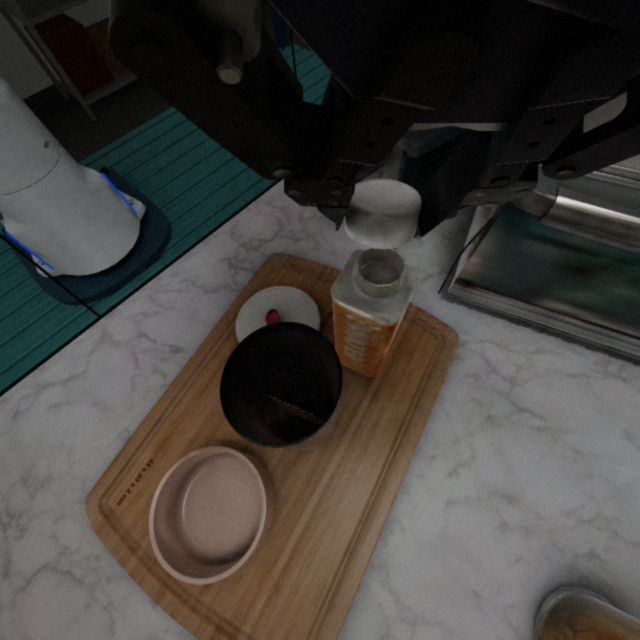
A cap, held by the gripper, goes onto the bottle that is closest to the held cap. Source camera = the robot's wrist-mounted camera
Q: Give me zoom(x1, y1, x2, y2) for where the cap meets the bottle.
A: zoom(250, 150, 440, 340)
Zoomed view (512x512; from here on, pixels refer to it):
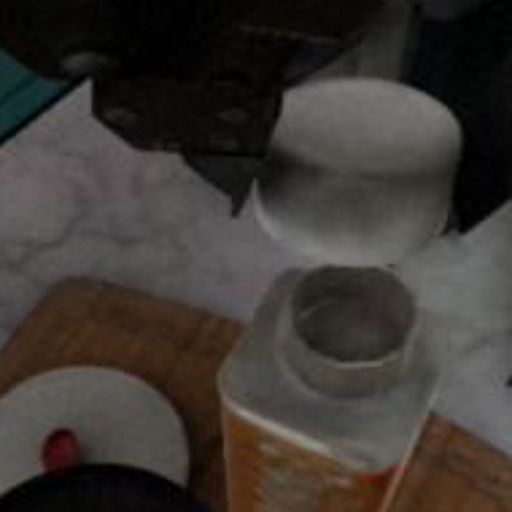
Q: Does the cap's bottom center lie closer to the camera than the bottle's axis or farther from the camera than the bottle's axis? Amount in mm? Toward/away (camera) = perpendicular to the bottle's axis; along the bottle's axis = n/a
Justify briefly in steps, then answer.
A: Bottom at (348, 211), bottle at (352, 310)
Gap along the axis ≈ 46.1 mm
Pushed straight on, it lands at (329, 329)
Its miss has a component of 21.3 px closer to the camera
Scale that way ≈ 3.05 px/mm
Offset = 21.3 / 3.05 = 7.0 mm
Answer: 7.0 mm closer
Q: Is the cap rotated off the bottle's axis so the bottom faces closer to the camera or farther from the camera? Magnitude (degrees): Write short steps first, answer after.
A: If it were straight, the cap would be seen about 42° from end-on
It's seen about 57° from end-on
Its rear end leans 57 - 42 = 15° farther from the camera, so its bottom points closer to the camera
Answer: 15 degrees closer
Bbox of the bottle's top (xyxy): [285, 258, 421, 368]
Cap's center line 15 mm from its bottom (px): (358, 149)
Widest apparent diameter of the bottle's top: 136 px
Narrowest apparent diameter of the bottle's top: 109 px
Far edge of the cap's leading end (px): (358, 160)
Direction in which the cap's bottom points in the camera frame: [0.00, 0.64, 0.77]
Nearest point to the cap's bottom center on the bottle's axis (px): (376, 190)
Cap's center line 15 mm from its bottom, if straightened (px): (356, 160)
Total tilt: 14 degrees
